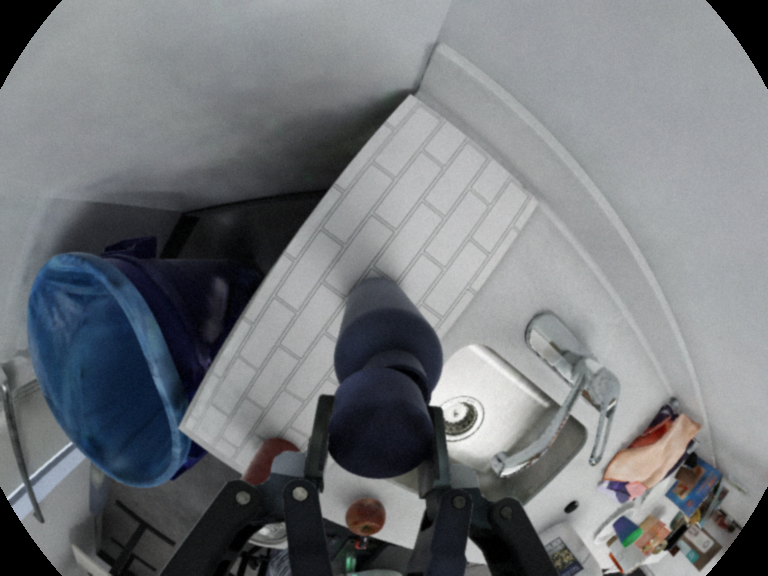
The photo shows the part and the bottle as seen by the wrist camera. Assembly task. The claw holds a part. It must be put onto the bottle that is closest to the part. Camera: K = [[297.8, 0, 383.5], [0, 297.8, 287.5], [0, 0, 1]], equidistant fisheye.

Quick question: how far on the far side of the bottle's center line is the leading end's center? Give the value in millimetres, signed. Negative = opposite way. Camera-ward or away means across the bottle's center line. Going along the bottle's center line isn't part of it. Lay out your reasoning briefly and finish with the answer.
Leading end at (378, 407), bottle at (396, 396)
Gap along the axis ≈ 13.3 mm
Pushed straight on, it lands at (376, 393)
Its miss has a component of 6.3 px closer to the camera
Scale that way ≈ 1.68 px/mm
Offset = 6.3 / 1.68 = 3.8 mm
=> -3.8
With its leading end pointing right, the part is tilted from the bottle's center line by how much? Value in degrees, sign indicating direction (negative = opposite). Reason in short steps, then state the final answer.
Leading end at (378, 407)
20 mm back along its center line: (379, 432)
If it were straight, that would be at (380, 432)
The difference has a component of 0.9 px left
At about 2.47 px/mm, that's 0.9 / 2.47 = 0.4 mm
Its back end leans asin(0.4 / 20) = 1° that way, so its leading end points right
=> 1
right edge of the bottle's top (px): (431, 390)
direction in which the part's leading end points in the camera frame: [-0.05, -0.17, 0.98]
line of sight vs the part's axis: 33°
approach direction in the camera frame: [-0.07, -0.15, 0.99]
